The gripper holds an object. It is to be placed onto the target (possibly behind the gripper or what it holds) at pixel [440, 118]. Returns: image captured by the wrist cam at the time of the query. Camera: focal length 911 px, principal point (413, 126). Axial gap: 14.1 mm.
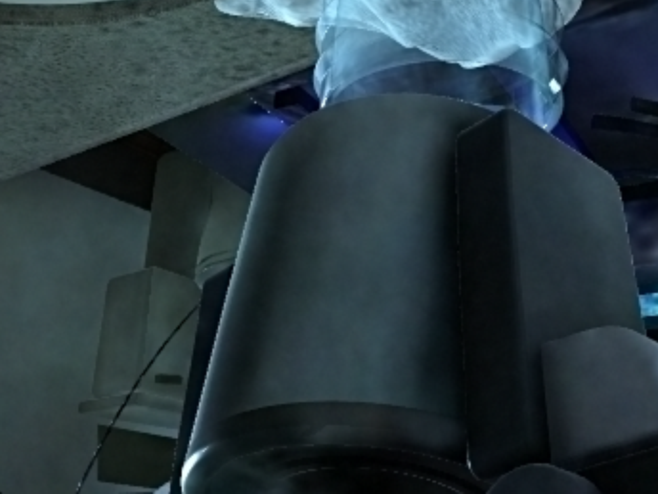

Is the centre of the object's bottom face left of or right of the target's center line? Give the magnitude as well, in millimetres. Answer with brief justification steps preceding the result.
Leading end at (417, 207), target at (440, 118)
Gap along the axis ≈ 14.1 mm
Pushed straight on, it lands at (416, 113)
Its miss has a component of 23.9 px left
Scale that way ≈ 7.09 px/mm
Offset = 23.9 / 7.09 = 3.4 mm
=> Left, 3.4 mm

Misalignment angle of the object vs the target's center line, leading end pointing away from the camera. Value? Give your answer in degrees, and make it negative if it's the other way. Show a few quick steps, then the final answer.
If it were straight, the object would be seen about 68° from end-on
It's seen about 51° from end-on
Its tail end leans 68 - 51 = 17° toward the camera, so its leading end points away from the camera
=> 17

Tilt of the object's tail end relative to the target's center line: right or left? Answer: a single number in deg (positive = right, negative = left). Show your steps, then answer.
Leading end at (417, 207)
30 mm back along its center line: (389, 416)
If it were straight, that would be at (420, 443)
The difference has a component of 27.5 px left
At about 8.74 px/mm, that's 27.5 / 8.74 = 3.1 mm
Its tail end leans asin(3.1 / 30) = 6° that way, so its leading end points right
=> -6
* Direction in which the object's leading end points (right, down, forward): [0.10, -0.71, 0.70]
